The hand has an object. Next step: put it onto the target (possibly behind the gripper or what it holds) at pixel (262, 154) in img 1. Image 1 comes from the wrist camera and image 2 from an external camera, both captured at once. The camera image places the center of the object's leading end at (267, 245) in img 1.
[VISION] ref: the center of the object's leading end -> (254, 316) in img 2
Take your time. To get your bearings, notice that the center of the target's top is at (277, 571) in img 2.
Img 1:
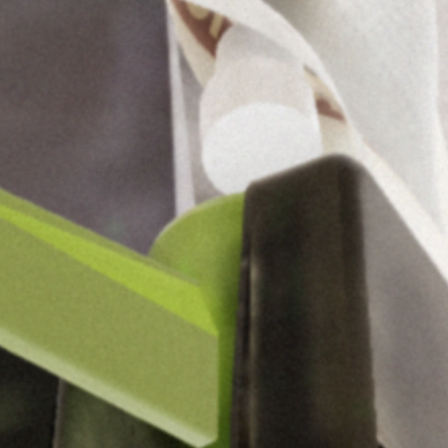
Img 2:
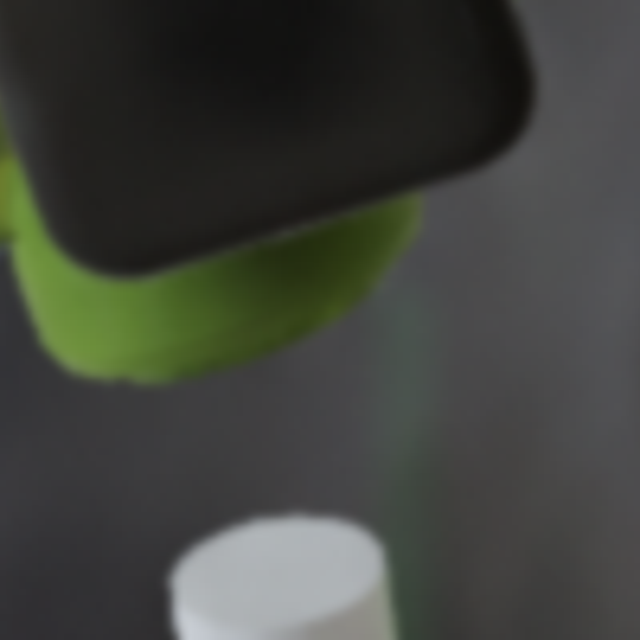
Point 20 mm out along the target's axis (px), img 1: (277, 309)
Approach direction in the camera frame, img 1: [0.00, -0.58, 0.81]
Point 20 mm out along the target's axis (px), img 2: (221, 177)
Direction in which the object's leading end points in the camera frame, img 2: [0.35, 0.91, 0.24]
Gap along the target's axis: 13.0 mm
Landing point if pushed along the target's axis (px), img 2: (289, 569)
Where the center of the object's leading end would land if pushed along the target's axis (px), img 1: (258, 150)

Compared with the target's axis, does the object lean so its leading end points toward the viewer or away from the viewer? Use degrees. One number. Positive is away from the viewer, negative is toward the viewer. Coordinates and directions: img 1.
-17

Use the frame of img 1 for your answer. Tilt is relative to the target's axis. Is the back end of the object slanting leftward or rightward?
It slants leftward.

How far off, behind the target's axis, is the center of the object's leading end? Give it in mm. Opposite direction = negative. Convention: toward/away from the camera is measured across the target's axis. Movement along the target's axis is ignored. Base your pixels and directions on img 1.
-0.5
